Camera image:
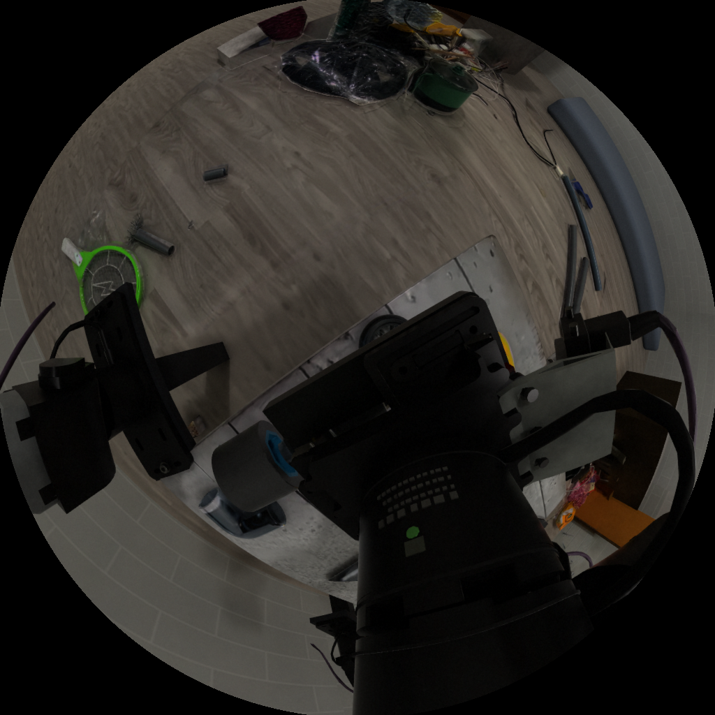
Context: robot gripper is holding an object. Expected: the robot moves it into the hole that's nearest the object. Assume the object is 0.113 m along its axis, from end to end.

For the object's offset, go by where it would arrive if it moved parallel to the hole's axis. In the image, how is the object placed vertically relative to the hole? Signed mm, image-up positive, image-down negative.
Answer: -3.4 mm
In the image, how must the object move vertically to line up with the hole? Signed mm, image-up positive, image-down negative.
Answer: +3.4 mm
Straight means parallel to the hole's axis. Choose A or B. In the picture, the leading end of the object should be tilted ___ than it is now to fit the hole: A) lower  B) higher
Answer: B
